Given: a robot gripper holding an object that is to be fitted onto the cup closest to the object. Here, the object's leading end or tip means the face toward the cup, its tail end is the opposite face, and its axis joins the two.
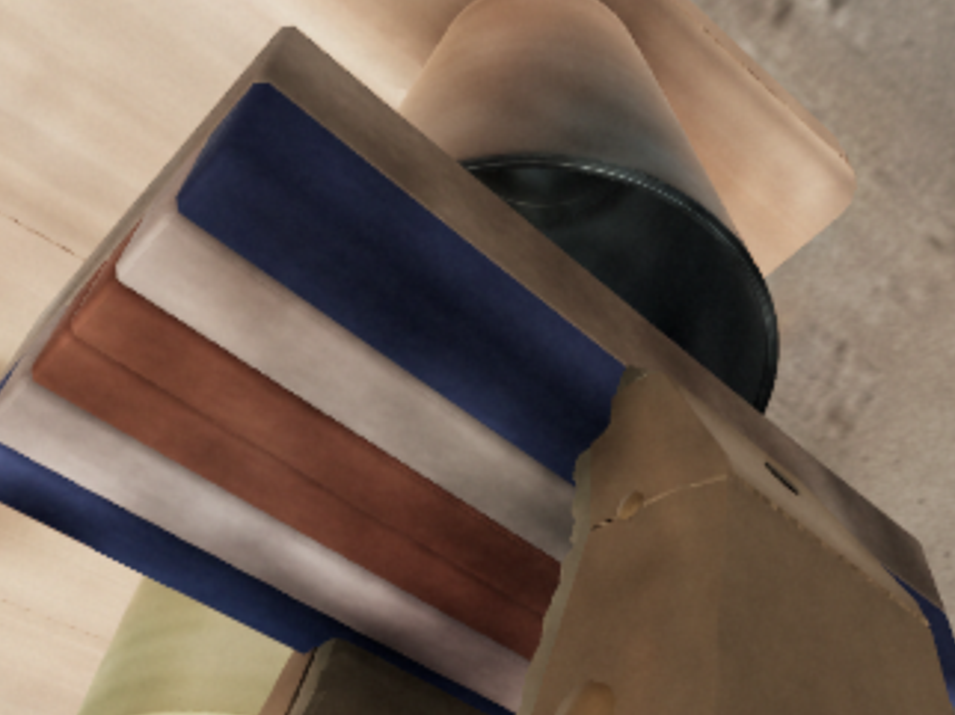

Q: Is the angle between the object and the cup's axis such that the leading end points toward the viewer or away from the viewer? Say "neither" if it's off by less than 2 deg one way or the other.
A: neither
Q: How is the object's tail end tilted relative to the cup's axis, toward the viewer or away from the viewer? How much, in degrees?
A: 1 deg toward
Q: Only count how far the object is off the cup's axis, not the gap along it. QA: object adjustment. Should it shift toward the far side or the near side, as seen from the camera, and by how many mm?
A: Near side, 5.8 mm
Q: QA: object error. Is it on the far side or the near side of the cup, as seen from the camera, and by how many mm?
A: Far side, 5.8 mm
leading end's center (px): [527, 439]
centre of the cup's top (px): [537, 378]
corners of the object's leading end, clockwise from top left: [289, 15], [920, 538], [666, 687], [37, 316]
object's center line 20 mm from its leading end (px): [525, 540]
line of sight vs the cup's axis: 41 deg
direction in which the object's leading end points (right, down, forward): [-0.03, -0.62, 0.78]
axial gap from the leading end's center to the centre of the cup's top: 7.5 mm
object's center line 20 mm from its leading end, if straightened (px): [526, 542]
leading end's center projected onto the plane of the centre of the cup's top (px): [527, 406]
